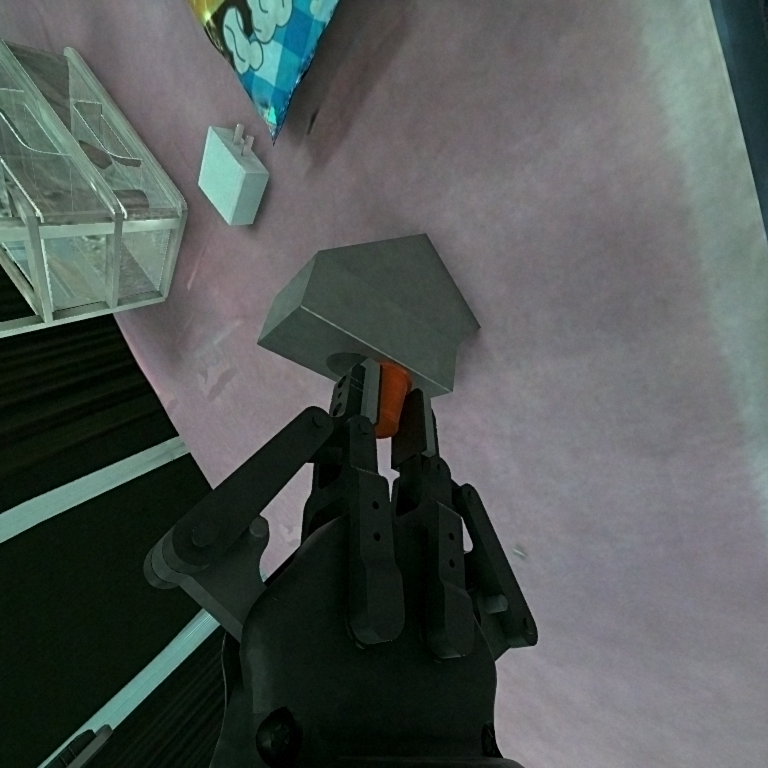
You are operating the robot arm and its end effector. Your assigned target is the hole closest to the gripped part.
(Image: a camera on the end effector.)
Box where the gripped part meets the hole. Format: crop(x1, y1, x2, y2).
crop(280, 290, 490, 500)
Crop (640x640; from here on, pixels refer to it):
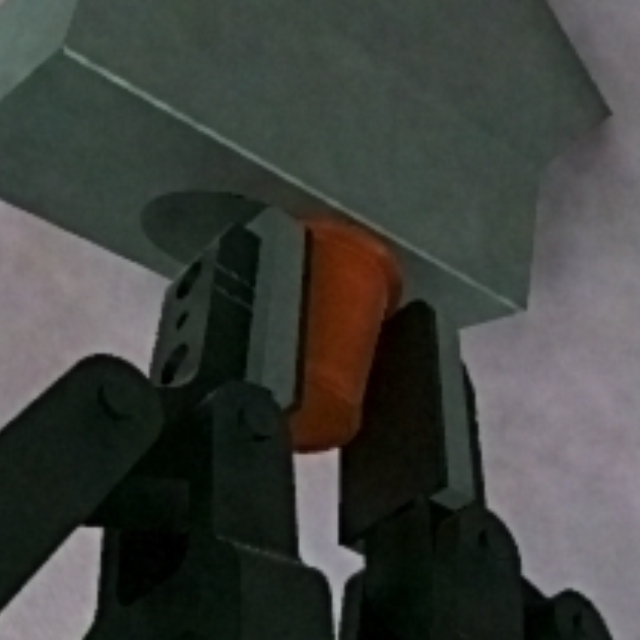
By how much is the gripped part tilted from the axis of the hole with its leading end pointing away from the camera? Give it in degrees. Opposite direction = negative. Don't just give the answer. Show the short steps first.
If it were straight, the gripped part would be seen about 65° from end-on
It's seen about 50° from end-on
Its rear end leans 65 - 50 = 15° nearer to the camera, so its leading end points further from the camera
Answer: 15
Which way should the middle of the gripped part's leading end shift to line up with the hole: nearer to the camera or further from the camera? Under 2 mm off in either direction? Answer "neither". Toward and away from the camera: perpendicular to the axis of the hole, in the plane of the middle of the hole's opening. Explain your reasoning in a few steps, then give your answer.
Leading end at (312, 277), hole at (232, 239)
Gap along the axis ≈ 5.4 mm
Pushed straight in, it lands at (317, 249)
Its miss has a component of 8.6 px nearer to the camera
Scale that way ≈ 2.56 px/mm
Offset = 8.6 / 2.56 = 3.4 mm
Answer: Further
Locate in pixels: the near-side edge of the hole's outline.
(237, 194)
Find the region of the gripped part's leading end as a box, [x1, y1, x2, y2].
[223, 213, 403, 333]
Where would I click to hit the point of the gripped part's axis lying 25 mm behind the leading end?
(293, 397)
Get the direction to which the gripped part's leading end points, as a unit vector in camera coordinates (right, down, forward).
[0.11, -0.76, 0.64]
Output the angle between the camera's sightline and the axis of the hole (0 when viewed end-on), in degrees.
64°
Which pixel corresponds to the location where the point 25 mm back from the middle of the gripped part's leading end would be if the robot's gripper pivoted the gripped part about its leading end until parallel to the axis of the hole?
(285, 415)
